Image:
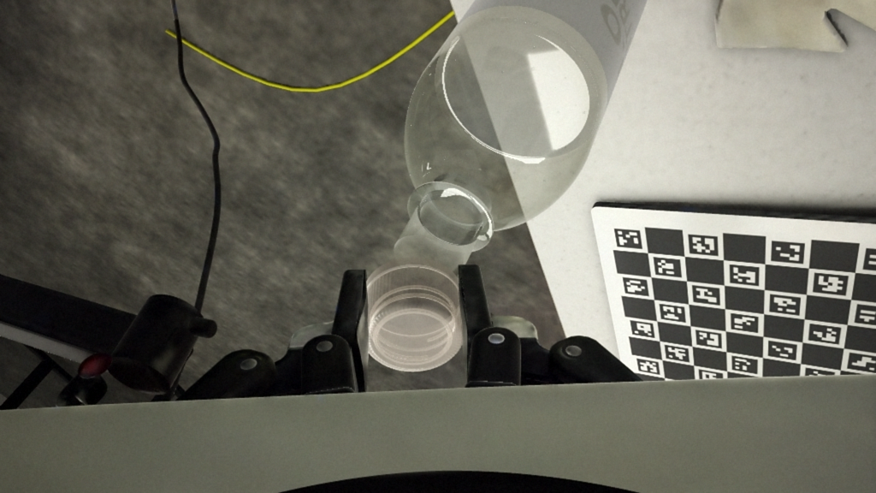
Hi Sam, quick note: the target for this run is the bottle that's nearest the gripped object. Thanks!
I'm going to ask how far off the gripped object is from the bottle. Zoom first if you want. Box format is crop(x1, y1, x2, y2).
crop(310, 160, 560, 410)
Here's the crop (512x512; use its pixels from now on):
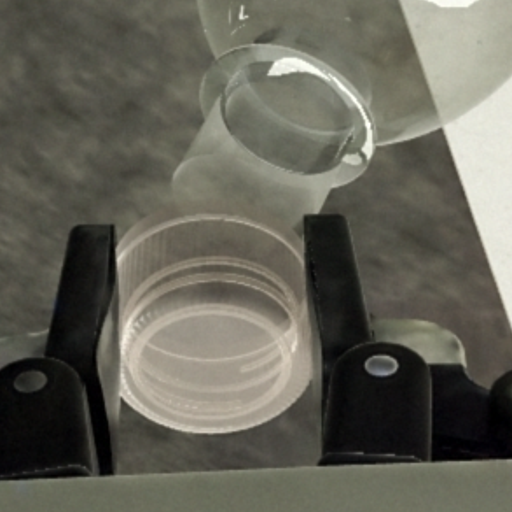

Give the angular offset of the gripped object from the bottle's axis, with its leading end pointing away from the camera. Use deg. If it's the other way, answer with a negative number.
17

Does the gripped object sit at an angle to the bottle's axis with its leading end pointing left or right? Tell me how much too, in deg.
left, 19°

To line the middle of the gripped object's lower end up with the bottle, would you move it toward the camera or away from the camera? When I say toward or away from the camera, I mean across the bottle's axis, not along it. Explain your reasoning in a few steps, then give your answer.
Leading end at (211, 275), bottle at (282, 128)
Gap along the axis ≈ 30.4 mm
Pushed straight on, it lands at (282, 141)
Its miss has a component of 12.0 px away from the camera
Scale that way ≈ 3.84 px/mm
Offset = 12.0 / 3.84 = 3.1 mm
Answer: toward
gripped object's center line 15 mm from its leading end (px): (211, 346)
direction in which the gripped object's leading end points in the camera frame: [-0.04, -0.63, 0.77]
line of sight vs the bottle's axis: 50°
